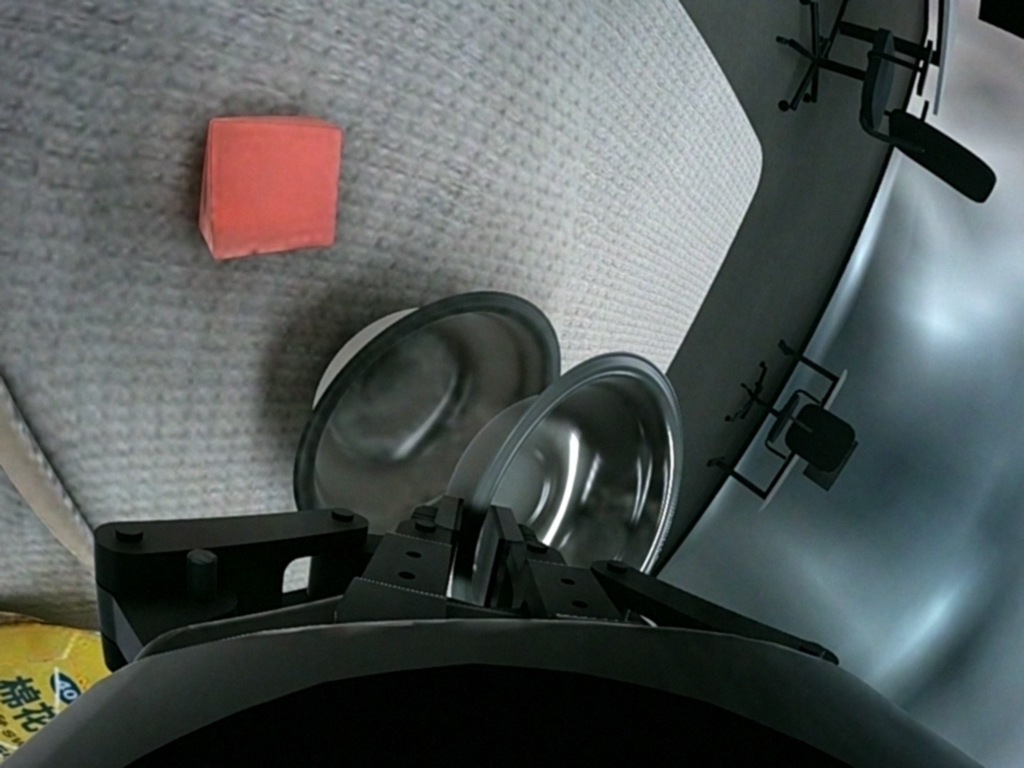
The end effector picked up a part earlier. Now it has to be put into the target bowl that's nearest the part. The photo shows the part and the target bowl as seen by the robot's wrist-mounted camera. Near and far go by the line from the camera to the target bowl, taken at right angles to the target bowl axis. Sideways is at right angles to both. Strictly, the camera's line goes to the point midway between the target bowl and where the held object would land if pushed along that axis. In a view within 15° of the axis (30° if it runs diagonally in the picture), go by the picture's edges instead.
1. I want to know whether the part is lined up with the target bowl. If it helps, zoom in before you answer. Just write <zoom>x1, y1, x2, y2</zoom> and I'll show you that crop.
<zoom>230, 160, 780, 710</zoom>
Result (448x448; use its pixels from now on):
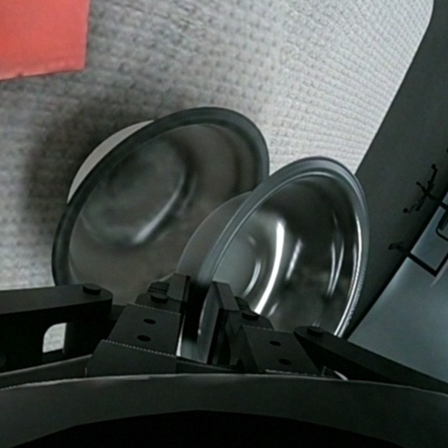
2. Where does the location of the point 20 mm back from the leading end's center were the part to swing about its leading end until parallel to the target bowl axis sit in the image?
(257, 294)
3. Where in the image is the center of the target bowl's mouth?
(175, 229)
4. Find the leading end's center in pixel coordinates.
(231, 270)
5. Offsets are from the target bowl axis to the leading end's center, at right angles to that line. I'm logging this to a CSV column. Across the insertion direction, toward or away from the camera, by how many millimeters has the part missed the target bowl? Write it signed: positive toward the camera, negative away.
-25.0
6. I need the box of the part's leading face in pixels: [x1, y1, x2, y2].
[176, 204, 275, 331]
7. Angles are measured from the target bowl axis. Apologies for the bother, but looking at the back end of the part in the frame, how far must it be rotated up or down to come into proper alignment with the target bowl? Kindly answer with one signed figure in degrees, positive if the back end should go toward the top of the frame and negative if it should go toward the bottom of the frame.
-13.2°
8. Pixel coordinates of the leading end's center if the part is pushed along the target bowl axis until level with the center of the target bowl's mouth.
(200, 241)
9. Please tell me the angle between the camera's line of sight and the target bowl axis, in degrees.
54.3
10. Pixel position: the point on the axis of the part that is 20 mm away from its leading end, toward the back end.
(259, 283)
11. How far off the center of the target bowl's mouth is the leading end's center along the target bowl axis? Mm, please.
26.4 mm
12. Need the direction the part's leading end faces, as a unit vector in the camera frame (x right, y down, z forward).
[-0.68, -0.18, 0.71]
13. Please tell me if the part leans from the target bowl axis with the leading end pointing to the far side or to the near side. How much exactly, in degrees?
16.2° to the far side
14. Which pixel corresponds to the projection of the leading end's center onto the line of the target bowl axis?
(207, 262)
